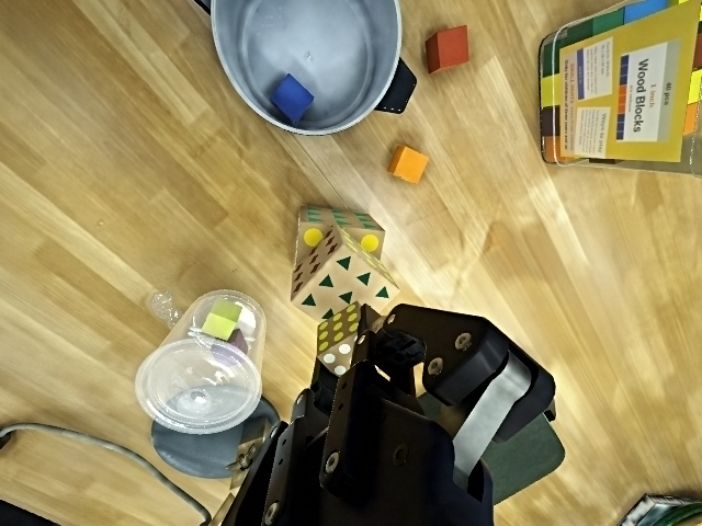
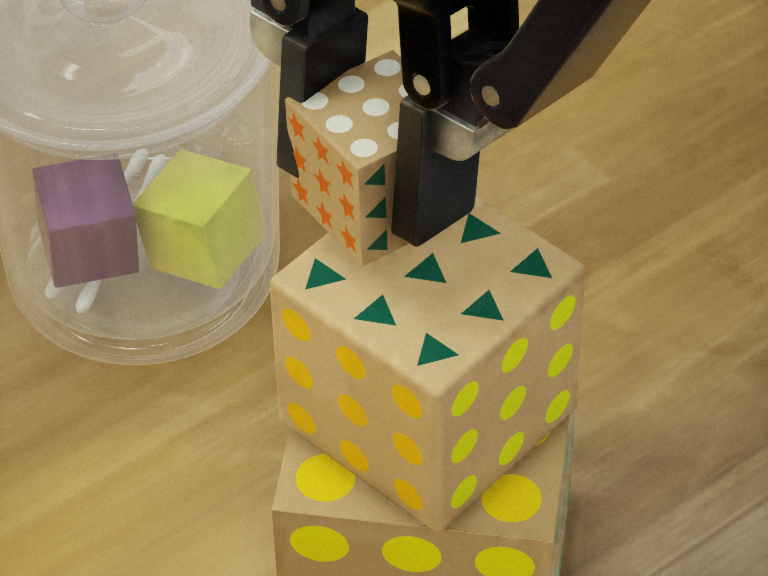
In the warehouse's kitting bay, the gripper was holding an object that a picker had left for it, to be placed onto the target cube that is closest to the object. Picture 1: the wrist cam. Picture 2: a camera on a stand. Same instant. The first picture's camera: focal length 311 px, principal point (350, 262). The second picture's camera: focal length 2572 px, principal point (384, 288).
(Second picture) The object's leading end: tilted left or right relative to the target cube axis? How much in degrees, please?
right, 1°

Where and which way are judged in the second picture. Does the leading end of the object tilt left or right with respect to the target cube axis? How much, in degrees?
right, 1°

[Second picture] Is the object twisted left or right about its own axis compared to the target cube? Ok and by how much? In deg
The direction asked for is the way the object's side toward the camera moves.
left, 13°

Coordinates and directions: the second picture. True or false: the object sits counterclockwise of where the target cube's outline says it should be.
False.

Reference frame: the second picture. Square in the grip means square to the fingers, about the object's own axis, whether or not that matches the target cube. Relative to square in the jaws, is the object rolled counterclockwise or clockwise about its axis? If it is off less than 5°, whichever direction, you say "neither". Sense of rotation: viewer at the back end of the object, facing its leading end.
clockwise

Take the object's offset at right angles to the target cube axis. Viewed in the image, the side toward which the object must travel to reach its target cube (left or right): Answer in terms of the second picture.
Right

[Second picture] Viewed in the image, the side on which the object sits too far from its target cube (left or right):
Left

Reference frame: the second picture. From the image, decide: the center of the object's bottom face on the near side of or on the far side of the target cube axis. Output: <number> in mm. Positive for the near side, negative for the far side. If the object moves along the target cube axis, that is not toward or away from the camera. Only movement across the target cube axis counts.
-0.6

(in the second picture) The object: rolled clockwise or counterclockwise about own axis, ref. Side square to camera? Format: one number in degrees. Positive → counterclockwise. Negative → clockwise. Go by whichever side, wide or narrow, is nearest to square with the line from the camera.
+33

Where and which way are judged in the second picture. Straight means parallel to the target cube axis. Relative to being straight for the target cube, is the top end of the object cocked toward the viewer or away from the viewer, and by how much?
Away from the viewer, 4°
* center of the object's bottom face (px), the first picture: (350, 329)
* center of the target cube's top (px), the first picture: (346, 297)
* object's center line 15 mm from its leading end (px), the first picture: (352, 344)
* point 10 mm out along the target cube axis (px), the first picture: (348, 304)
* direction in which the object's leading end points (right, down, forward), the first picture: [-0.08, -0.37, 0.93]
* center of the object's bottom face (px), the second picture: (379, 205)
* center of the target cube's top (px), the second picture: (428, 270)
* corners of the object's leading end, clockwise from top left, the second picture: (290, 196), (395, 146), (469, 215), (361, 268)
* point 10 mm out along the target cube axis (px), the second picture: (428, 241)
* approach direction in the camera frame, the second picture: [0.01, 0.67, 0.75]
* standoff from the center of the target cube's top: 21.7 mm
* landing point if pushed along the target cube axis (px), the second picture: (380, 269)
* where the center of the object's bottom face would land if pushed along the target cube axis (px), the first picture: (345, 311)
